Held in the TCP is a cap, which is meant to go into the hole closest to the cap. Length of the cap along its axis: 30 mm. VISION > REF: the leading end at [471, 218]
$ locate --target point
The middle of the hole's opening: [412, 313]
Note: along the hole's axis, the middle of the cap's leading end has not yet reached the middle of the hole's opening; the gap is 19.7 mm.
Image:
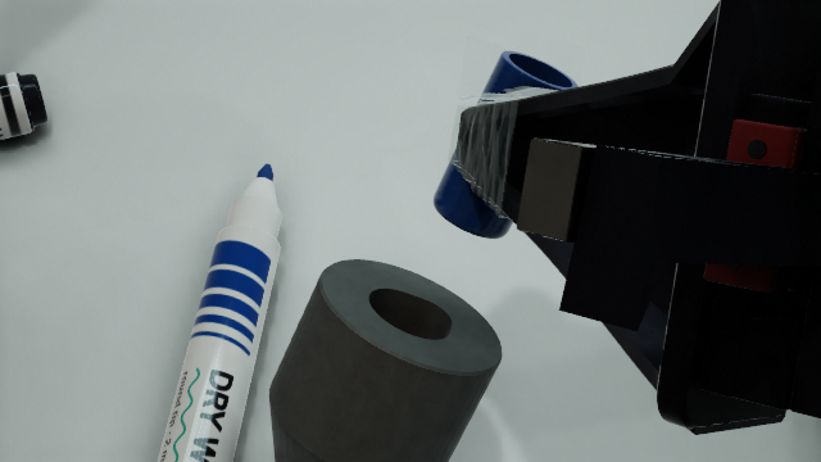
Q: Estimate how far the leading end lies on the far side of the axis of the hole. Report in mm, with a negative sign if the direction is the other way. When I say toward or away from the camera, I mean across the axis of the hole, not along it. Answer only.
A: 5
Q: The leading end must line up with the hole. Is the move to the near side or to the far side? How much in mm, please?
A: 5 mm to the near side
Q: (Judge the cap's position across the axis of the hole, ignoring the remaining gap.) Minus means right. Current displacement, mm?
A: -2 mm
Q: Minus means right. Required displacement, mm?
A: 2 mm
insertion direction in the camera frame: [-0.40, 0.84, 0.36]
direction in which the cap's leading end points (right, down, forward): [-0.40, 0.84, 0.36]
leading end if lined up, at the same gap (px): [457, 222]
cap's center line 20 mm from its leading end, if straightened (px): [518, 123]
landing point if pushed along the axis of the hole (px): [427, 307]
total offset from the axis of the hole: 6 mm
